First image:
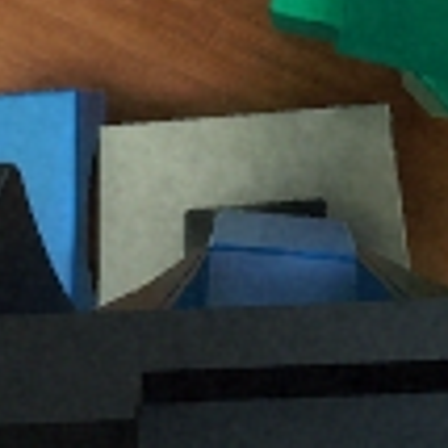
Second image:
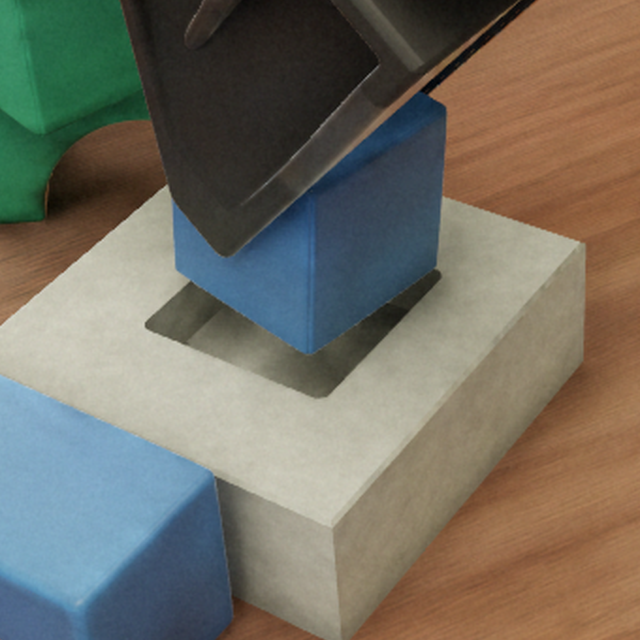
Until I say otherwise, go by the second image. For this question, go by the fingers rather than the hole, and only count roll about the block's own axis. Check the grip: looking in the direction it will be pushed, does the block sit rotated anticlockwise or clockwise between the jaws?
It sits rotated clockwise between the jaws.

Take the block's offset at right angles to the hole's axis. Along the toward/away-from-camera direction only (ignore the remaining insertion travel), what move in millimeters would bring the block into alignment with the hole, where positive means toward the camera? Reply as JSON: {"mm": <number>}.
{"mm": 3.3}

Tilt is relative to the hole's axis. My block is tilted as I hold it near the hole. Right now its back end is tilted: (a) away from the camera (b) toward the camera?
b

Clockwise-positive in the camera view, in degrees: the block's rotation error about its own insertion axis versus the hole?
9°

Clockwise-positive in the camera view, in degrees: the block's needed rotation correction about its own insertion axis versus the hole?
-9°

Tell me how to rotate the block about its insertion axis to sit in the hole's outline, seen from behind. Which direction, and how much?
Counterclockwise, 9 degrees

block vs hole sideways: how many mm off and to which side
2.2 mm, right

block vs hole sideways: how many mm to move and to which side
2.2 mm, left

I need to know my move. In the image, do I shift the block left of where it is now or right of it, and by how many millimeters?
Left of it, 2.2 mm

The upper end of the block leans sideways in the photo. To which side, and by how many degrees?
Right, 5°

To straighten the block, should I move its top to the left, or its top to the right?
Top to the left

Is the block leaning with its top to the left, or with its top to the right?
Top to the right
